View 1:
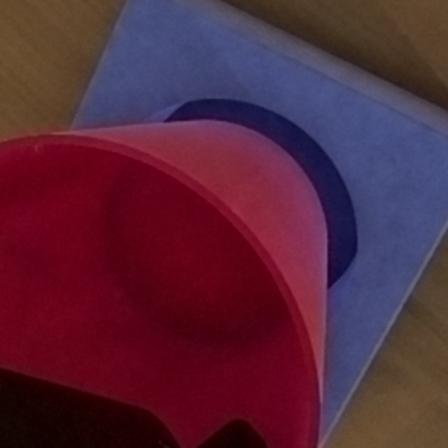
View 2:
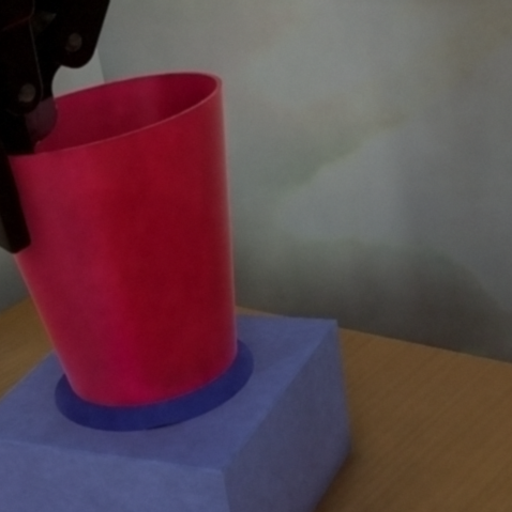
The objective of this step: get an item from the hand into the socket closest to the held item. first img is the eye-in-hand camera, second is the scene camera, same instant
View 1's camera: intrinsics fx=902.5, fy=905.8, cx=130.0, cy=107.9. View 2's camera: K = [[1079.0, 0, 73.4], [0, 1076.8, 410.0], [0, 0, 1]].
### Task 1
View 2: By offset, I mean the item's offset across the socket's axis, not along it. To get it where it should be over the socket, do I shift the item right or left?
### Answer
left

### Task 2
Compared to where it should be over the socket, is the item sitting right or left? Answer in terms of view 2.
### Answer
right

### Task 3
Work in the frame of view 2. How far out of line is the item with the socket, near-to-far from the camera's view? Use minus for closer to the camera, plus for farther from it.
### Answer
+0.8 mm

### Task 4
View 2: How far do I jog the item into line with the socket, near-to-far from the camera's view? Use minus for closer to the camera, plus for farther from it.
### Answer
-0.8 mm

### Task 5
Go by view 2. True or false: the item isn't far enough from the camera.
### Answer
False

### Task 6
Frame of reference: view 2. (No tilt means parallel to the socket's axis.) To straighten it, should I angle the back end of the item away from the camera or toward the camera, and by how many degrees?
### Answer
Toward the camera, 2.5 degrees

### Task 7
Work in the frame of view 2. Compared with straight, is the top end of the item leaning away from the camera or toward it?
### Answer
Away
